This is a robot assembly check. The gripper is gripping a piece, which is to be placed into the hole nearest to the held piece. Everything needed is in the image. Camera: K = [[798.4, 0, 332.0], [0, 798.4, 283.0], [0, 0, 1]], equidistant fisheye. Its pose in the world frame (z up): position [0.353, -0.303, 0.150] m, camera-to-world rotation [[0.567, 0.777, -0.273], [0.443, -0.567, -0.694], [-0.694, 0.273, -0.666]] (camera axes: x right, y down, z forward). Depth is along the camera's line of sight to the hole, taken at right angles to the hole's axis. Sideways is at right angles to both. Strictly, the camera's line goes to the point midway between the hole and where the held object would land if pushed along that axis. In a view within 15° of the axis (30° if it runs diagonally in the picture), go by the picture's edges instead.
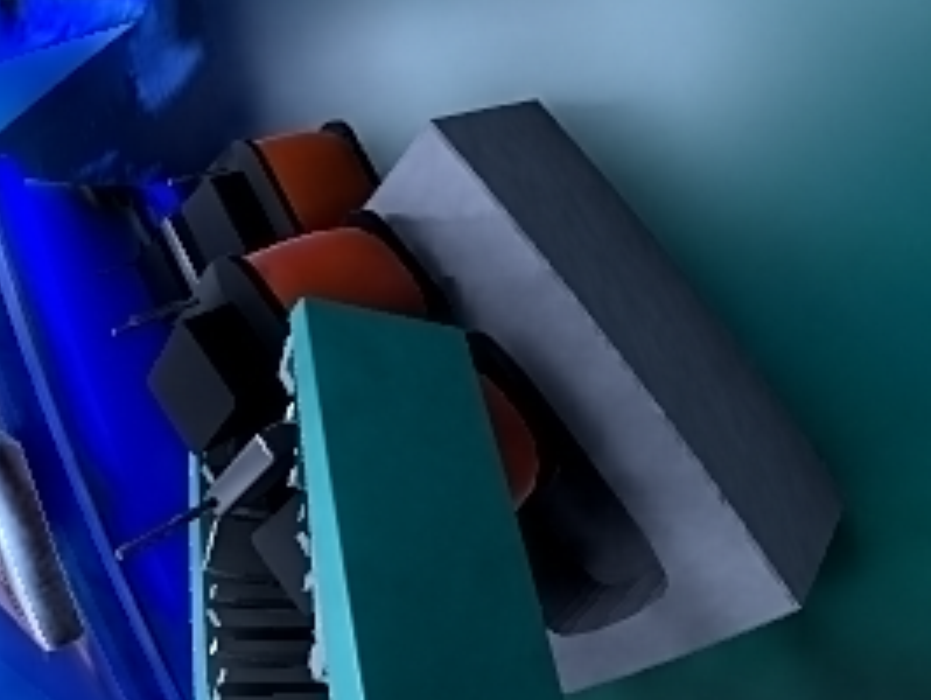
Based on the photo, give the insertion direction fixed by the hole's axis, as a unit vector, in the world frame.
[0.00, 0.00, -1.00]

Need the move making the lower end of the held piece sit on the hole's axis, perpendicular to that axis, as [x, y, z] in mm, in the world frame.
[26.4, -2.1, 0.0]

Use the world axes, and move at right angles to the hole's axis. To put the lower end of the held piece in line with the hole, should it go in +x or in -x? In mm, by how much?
+x, 26.4 mm

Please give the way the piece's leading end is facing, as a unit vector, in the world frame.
[-0.01, 0.00, -1.00]

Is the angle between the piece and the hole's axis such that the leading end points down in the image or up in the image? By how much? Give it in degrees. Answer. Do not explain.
Up, 1°

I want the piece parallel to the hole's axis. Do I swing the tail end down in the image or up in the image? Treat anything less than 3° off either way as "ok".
ok

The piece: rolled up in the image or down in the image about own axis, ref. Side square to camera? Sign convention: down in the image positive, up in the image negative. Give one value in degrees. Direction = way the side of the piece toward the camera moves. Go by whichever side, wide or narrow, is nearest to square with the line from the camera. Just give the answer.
-9

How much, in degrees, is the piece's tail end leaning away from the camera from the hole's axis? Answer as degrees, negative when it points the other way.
0
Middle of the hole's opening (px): [522, 494]
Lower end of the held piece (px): [418, 373]
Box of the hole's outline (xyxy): [394, 332, 663, 633]
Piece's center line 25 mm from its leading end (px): [311, 436]
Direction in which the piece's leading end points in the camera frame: [0.69, -0.28, 0.67]
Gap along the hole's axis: 4.9 mm
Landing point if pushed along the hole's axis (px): [436, 363]
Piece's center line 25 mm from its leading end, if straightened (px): [310, 434]
